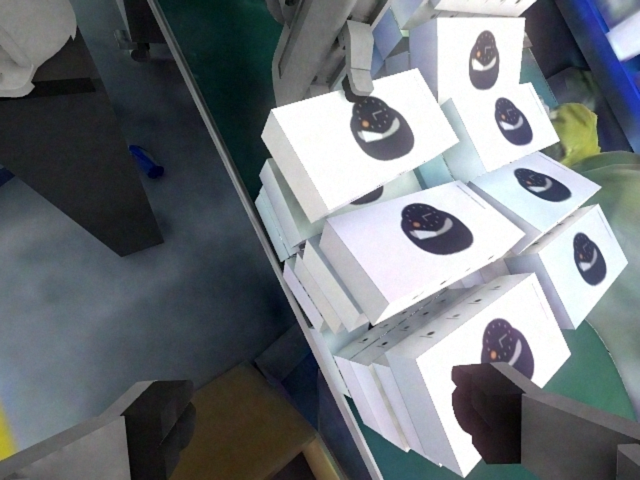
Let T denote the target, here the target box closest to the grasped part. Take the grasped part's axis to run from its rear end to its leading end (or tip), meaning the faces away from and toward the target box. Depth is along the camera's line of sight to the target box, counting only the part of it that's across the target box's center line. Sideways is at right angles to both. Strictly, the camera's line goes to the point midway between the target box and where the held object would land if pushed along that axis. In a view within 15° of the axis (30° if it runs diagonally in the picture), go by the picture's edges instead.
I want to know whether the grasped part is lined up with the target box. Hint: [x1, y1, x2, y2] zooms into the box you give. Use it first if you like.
[230, 10, 530, 310]
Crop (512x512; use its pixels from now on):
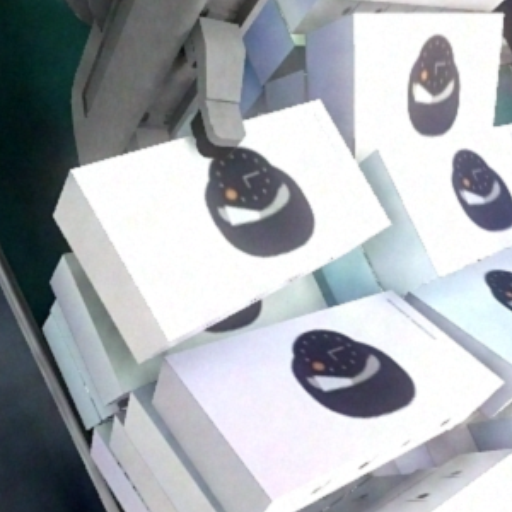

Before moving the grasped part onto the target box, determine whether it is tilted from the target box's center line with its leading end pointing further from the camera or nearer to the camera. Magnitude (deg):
1° further

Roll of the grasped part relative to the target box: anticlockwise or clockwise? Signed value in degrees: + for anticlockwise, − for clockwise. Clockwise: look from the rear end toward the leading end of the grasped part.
7

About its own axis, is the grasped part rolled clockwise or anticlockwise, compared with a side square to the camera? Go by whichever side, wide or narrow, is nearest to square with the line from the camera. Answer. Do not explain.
clockwise
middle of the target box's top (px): (213, 286)
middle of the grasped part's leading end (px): (219, 237)
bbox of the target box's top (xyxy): [62, 204, 330, 394]
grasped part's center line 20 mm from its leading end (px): (240, 217)
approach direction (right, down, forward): [-0.41, 0.22, 0.89]
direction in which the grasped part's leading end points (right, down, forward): [-0.39, 0.22, 0.89]
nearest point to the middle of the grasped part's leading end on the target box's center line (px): (239, 264)
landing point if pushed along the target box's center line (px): (194, 261)
